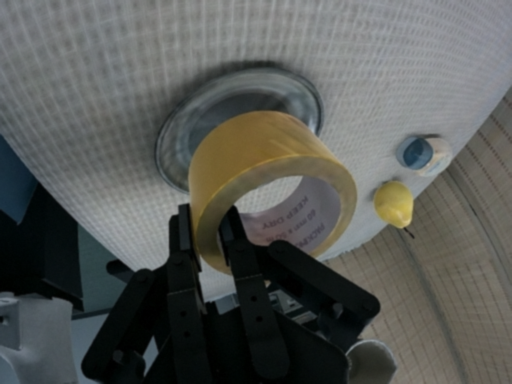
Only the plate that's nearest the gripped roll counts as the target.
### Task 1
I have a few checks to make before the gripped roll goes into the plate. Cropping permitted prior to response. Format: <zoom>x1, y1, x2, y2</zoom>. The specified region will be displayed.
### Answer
<zoom>120, 0, 390, 270</zoom>
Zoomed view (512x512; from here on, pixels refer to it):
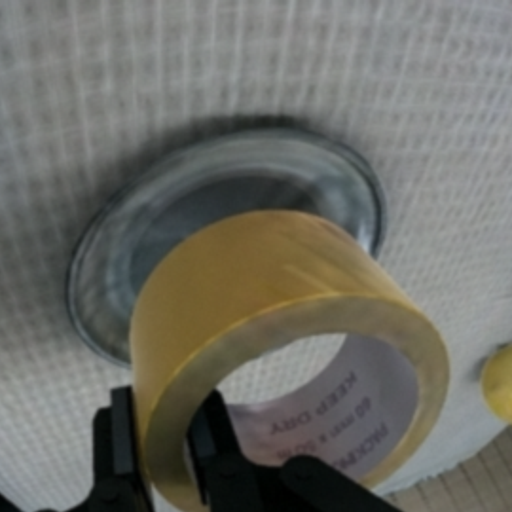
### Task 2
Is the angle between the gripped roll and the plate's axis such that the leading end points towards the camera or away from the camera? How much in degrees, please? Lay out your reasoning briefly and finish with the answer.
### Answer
If it were straight, the gripped roll would be seen about 58° from end-on
It's seen about 39° from end-on
Its back end leans 58 - 39 = 19° towards the camera, so its leading end points away from the camera
So: 19° away
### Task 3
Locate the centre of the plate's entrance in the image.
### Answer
(238, 278)
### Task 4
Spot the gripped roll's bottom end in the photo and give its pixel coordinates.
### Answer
(260, 331)
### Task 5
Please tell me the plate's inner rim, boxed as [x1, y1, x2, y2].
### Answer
[75, 140, 381, 371]
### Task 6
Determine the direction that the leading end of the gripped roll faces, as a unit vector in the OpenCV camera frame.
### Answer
[-0.26, -0.62, 0.74]
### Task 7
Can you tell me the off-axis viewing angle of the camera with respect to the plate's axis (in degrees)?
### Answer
52
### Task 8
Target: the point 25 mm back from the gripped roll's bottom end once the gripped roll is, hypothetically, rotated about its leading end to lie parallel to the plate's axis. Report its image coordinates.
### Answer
(285, 387)
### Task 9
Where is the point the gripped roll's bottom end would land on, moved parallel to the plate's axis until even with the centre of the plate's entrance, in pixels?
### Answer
(235, 277)
